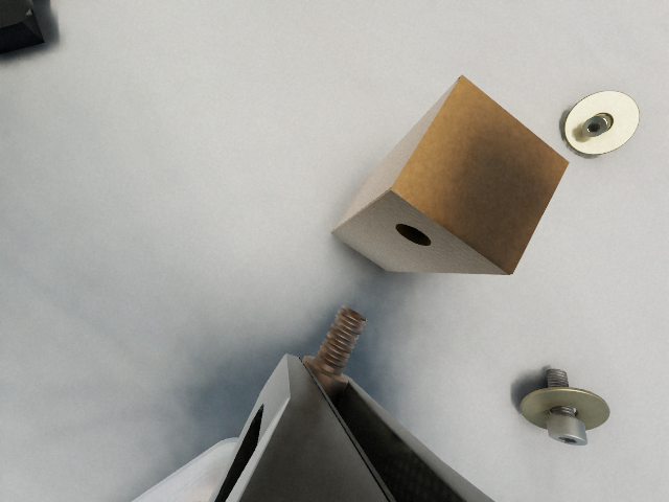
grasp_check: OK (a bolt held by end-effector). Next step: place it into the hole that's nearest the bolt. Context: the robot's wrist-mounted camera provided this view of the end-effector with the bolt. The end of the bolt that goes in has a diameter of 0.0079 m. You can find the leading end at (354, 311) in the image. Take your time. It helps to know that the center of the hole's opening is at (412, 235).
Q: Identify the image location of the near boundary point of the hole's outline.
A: (416, 229)
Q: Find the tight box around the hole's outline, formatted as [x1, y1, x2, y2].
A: [395, 223, 431, 245]
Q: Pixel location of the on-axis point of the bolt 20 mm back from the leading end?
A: (319, 382)
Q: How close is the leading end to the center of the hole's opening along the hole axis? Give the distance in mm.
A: 25 mm
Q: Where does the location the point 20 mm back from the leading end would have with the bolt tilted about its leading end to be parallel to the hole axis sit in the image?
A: (314, 379)
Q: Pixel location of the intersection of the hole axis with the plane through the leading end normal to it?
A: (364, 317)
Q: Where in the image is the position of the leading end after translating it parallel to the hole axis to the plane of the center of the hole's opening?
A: (401, 233)
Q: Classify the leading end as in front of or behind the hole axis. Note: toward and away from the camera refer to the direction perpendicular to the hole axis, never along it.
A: Behind
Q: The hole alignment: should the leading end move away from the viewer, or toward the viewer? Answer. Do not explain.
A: Toward
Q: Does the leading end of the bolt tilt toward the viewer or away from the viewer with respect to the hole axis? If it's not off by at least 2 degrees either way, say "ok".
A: ok
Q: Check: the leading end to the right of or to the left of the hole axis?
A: Left
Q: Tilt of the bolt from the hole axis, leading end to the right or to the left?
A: Left
